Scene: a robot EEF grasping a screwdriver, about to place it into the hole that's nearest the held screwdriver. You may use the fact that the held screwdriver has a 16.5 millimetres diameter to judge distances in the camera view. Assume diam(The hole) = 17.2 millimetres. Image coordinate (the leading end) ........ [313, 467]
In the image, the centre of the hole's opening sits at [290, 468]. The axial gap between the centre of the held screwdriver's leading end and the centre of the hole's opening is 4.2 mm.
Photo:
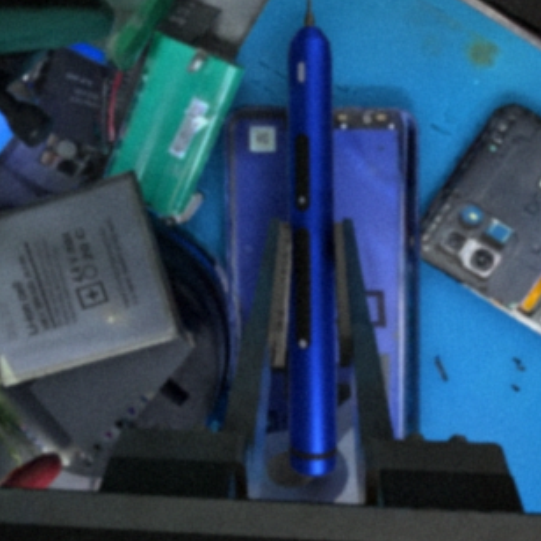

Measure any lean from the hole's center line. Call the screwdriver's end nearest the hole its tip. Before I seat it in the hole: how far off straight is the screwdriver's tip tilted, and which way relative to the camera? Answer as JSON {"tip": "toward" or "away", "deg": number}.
{"tip": "toward", "deg": 12.7}

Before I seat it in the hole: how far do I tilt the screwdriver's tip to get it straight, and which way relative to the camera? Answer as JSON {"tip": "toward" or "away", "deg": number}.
{"tip": "away", "deg": 12.7}

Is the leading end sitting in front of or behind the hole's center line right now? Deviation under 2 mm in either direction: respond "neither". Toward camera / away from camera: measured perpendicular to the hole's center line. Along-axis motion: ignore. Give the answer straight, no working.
In front

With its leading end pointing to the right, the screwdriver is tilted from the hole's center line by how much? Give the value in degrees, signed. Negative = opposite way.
-0.7

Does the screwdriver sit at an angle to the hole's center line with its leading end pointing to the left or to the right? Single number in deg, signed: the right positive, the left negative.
-0.7
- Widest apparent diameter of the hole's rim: 50 px
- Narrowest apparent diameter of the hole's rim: 37 px
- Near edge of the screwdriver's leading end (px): [313, 479]
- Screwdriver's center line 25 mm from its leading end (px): [312, 388]
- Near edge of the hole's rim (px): [290, 488]
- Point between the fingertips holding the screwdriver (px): [311, 234]
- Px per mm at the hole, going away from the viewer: 2.1
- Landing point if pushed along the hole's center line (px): [313, 478]
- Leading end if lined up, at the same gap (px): [290, 457]
